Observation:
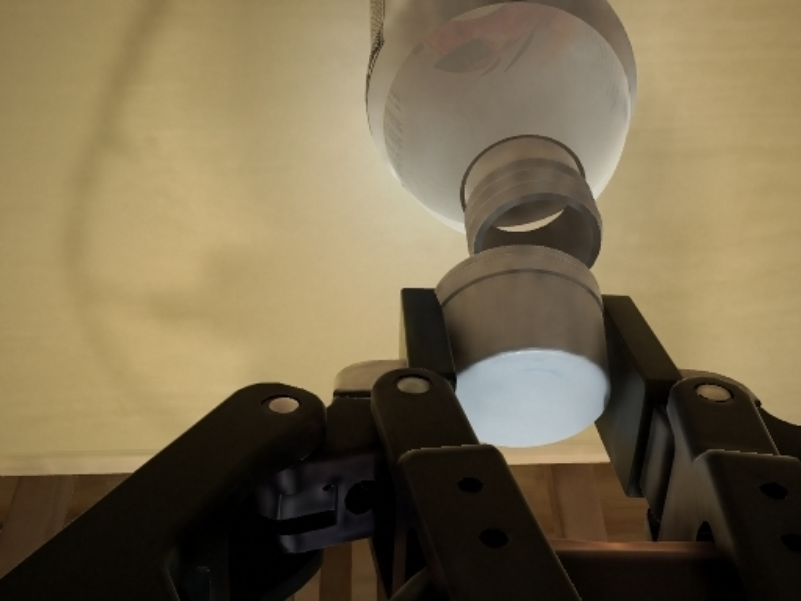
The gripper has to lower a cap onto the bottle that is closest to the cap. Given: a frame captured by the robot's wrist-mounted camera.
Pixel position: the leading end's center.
(514, 305)
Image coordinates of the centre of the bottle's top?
(537, 247)
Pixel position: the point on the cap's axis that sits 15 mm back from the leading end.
(522, 366)
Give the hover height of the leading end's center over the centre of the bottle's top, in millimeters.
8
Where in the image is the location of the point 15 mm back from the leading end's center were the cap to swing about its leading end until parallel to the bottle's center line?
(524, 358)
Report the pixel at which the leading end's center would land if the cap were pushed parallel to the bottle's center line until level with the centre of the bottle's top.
(509, 278)
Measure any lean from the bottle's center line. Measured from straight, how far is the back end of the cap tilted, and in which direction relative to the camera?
7°, away from the camera
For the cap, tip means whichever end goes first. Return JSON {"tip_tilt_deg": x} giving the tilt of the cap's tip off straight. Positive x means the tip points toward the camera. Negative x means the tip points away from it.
{"tip_tilt_deg": 7}
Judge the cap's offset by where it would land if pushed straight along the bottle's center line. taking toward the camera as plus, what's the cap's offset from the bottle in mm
-6 mm
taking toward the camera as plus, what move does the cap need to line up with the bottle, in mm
+6 mm
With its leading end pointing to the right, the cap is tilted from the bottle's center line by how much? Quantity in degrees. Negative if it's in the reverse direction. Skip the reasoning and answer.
3
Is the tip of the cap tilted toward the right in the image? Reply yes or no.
yes
